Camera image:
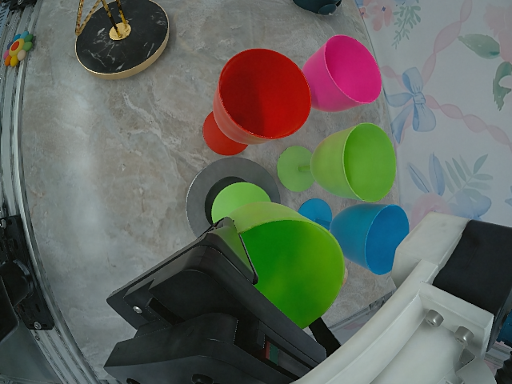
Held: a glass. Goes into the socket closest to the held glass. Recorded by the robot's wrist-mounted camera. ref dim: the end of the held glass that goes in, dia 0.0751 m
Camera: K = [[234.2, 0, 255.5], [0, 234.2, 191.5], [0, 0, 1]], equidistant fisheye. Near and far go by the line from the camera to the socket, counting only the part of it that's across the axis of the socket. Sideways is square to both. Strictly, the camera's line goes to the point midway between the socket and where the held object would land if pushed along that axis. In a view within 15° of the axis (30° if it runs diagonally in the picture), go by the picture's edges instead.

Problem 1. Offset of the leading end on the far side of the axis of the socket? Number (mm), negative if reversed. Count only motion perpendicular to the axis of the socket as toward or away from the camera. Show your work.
Leading end at (242, 212), socket at (235, 206)
Gap along the axis ≈ 22.4 mm
Pushed straight in, it lands at (238, 210)
Its miss has a component of 4.0 px farther from the camera
Scale that way ≈ 0.74 px/mm
Offset = 4.0 / 0.74 = 5.4 mm
So: 5.4
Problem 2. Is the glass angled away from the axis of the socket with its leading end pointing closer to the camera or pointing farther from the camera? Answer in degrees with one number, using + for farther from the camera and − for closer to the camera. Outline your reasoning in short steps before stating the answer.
Leading end at (242, 212)
50 mm back along its center line: (248, 225)
If it were straight, that would be at (255, 219)
The difference has a component of 3.1 px closer to the camera
At about 0.93 px/mm, that's 3.1 / 0.93 = 3.3 mm
Its rear end leans asin(3.3 / 50) = 4° that way, so its leading end points farther from the camera
So: 4
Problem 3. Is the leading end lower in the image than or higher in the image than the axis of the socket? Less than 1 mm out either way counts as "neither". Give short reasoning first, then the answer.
Leading end at (242, 212), socket at (235, 206)
Gap along the axis ≈ 22.4 mm
Pushed straight in, it lands at (238, 210)
Its miss has a component of 2.3 px down in the image
Scale that way ≈ 0.76 px/mm
Offset = 2.3 / 0.76 = 3.0 mm
So: Lower
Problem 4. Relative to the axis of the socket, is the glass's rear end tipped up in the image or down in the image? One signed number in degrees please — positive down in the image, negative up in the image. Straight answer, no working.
10
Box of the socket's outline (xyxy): [204, 175, 264, 237]
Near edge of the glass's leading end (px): (214, 199)
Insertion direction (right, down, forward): [-0.31, -0.04, 0.95]
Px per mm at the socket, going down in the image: 0.8
